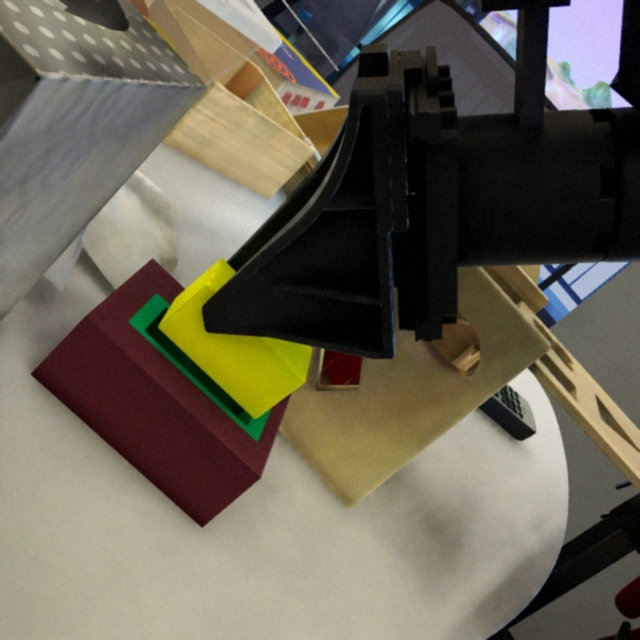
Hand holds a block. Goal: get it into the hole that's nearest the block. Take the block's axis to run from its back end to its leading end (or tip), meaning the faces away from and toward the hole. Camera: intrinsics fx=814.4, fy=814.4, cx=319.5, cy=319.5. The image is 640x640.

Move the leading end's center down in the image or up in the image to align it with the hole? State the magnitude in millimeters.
up, 0.5 mm
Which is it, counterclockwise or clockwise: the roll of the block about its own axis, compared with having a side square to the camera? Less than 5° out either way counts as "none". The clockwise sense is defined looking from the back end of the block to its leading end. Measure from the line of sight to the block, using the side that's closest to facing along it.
counterclockwise
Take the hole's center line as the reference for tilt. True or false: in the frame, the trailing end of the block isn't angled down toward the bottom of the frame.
False
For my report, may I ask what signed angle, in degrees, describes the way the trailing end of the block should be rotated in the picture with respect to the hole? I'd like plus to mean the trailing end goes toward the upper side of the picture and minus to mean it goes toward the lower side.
+4°
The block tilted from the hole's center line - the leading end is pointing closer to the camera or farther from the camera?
farther
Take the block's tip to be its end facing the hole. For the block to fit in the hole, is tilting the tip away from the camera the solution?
No
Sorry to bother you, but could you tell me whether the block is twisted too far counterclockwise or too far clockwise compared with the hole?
Counterclockwise
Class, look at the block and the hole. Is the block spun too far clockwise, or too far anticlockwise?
anticlockwise
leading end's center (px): [214, 358]
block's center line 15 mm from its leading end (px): [237, 339]
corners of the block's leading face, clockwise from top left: [174, 298], [265, 386], [254, 420], [156, 327]
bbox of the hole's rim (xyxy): [144, 306, 260, 426]
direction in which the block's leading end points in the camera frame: [-0.73, 0.57, 0.36]
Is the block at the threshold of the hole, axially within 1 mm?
no
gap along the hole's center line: 5.3 mm
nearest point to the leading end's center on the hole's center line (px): [213, 357]
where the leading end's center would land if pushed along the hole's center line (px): [206, 366]
